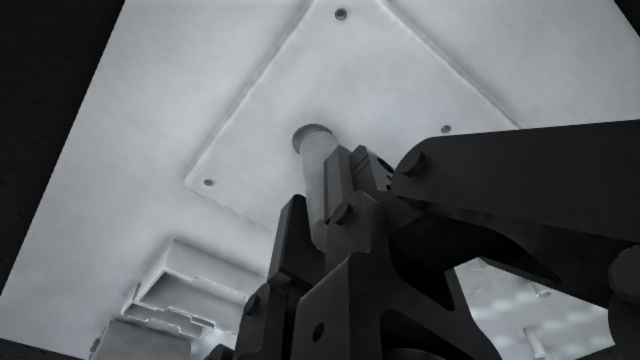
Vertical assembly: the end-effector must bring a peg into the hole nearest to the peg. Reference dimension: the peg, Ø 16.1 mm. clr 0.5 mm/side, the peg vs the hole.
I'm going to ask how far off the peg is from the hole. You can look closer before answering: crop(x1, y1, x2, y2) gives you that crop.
crop(250, 100, 370, 220)
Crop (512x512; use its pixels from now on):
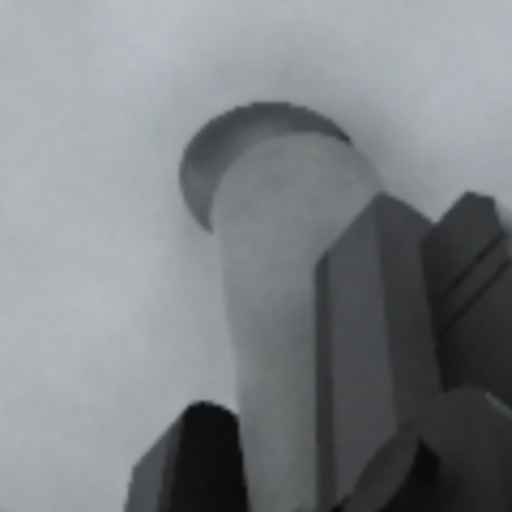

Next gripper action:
Swing the peg's tail end 6° to the left and 8° away from the viewer, pivoting on its leading end. Shift the peg 2.6 mm to the left and 2.2 mm away from the viewer. Then guide it straight in.
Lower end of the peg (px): (299, 211)
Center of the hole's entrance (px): (271, 181)
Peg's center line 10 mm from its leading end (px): (312, 267)
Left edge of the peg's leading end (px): (210, 216)
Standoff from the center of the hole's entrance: 7.8 mm
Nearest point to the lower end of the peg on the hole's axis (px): (270, 230)
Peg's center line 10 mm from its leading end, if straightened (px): (300, 280)
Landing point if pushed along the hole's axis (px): (298, 162)
